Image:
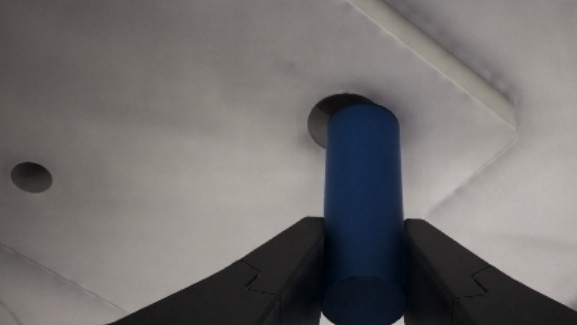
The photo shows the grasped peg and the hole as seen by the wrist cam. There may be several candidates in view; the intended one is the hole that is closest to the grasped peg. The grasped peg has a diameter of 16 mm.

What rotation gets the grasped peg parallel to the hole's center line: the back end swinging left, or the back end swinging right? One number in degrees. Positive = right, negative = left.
0
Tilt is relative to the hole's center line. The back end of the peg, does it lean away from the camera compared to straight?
Yes
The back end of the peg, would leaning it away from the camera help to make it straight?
No
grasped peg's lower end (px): [363, 128]
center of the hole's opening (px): [346, 124]
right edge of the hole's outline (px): [384, 125]
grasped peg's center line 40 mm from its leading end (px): [363, 269]
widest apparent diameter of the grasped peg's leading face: 73 px
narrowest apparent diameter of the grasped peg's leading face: 54 px
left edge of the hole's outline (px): [307, 124]
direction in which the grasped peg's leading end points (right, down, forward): [-0.02, -0.63, 0.77]
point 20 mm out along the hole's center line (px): [345, 184]
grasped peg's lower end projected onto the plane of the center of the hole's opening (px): [363, 123]
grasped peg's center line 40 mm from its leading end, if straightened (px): [363, 258]
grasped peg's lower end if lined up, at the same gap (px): [346, 129]
